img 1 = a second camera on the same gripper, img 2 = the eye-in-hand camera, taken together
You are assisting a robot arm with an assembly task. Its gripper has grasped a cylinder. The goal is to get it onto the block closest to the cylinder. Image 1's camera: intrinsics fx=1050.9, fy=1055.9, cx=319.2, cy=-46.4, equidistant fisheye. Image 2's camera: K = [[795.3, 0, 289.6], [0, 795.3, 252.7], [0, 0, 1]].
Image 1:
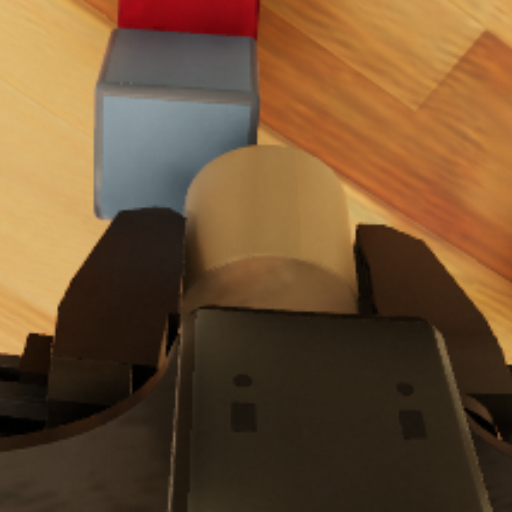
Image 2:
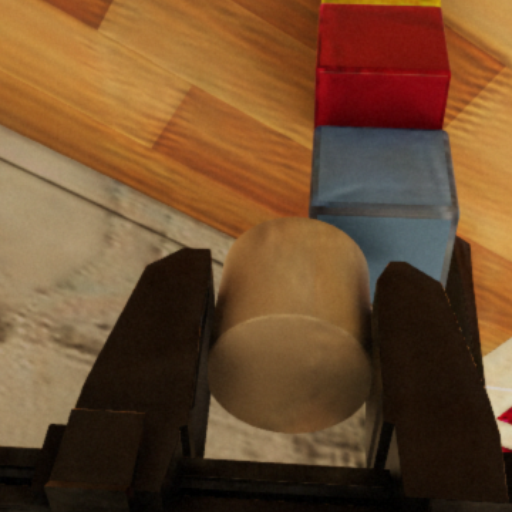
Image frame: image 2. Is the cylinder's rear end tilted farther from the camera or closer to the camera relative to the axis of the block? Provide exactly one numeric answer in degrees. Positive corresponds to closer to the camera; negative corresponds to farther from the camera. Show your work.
If it were straight, the cylinder would be seen about 46° from end-on
It's seen about 39° from end-on
Its rear end leans 46 - 39 = 7° closer to the camera, so its leading end points farther from the camera
Answer: 7

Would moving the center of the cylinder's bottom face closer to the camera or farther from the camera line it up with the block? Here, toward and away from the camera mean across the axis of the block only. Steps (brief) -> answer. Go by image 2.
Image 2: leading end at (296, 275), block at (379, 262)
Image 1: leading end at (266, 208), block at (174, 162)
Let g be the gap along the axis, d the offset away from image 2's camera, and s the offset to the right in image 2
s ≈ -17.0 mm
In image 2 it looks 2.1 mm out along the axis: 0.71 g + 0.7 d + 0.05 s = 2.1
In image 1 it looks 6.6 mm out along the axis: 0.49 g - 0.87 d + 0.06 s = 6.6
Solving: g = 8.2 mm, d = -4.1 mm
Answer: farther
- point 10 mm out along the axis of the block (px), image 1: (171, 190)
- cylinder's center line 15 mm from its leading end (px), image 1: (267, 264)
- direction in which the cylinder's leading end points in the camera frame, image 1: [-0.06, -0.44, 0.90]
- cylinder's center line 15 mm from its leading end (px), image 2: (292, 325)
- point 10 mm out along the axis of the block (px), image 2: (380, 297)
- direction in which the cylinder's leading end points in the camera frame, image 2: [0.05, -0.60, 0.80]
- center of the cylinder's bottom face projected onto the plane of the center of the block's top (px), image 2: (298, 246)
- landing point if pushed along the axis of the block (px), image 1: (264, 184)

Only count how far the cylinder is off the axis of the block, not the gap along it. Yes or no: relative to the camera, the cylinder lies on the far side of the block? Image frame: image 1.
Yes

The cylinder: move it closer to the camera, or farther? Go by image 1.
Closer
